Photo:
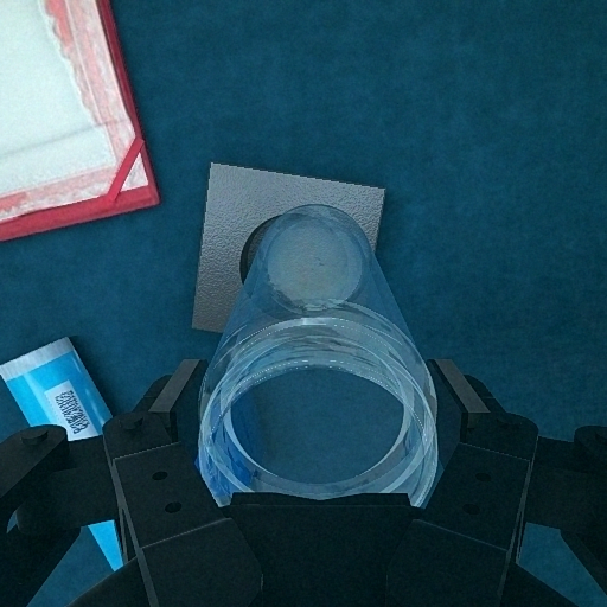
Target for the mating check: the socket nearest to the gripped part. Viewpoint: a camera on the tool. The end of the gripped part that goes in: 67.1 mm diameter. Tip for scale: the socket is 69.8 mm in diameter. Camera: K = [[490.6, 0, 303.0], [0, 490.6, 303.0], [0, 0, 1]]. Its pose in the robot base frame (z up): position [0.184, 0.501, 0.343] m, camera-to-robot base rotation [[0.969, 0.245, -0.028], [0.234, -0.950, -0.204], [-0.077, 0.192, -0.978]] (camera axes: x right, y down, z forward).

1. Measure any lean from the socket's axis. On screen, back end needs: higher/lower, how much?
Higher, 10°

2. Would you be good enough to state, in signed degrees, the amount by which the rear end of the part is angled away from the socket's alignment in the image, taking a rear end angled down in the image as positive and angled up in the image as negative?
+10°

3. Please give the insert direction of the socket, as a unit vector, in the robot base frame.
[0.00, 0.00, -1.00]

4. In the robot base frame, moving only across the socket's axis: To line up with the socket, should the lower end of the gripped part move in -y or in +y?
-y

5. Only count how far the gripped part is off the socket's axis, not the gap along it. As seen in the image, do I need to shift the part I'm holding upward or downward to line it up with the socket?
downward

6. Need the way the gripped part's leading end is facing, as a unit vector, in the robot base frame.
[-0.10, 0.15, -0.98]

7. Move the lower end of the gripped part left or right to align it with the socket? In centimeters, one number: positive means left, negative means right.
+1.4

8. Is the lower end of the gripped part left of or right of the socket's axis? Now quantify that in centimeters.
1.4 cm right
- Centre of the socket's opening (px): [293, 268]
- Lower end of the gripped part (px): [314, 258]
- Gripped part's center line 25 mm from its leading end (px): [315, 270]
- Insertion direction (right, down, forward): [0.08, -0.19, 0.98]

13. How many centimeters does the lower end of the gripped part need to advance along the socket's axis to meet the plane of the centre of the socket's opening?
Can't tell exactly when looking along the axis: roughly 0.3 to 3.5 cm. A look from the side would help.
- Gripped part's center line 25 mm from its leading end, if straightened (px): [312, 263]
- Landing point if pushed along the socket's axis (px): [315, 256]
